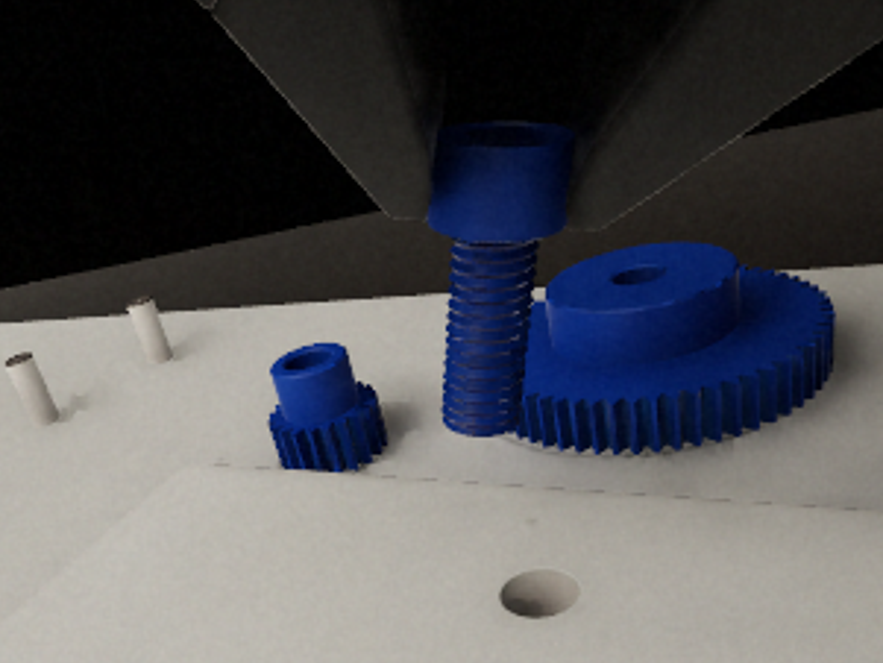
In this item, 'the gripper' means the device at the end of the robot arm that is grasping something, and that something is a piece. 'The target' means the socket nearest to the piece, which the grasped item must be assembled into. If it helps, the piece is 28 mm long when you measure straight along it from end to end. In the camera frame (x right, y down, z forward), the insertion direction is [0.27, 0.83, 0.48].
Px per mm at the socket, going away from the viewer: 5.3
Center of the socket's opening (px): (539, 591)
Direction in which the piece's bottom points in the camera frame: [0.04, 0.85, 0.53]
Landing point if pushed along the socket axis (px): (513, 595)
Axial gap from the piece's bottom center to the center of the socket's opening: 23.9 mm
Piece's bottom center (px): (479, 419)
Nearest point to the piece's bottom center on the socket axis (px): (508, 413)
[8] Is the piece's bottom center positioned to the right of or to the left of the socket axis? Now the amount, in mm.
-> Left, 3.0 mm
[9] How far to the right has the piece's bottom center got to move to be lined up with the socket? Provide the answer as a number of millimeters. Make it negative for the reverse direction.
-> 3.0
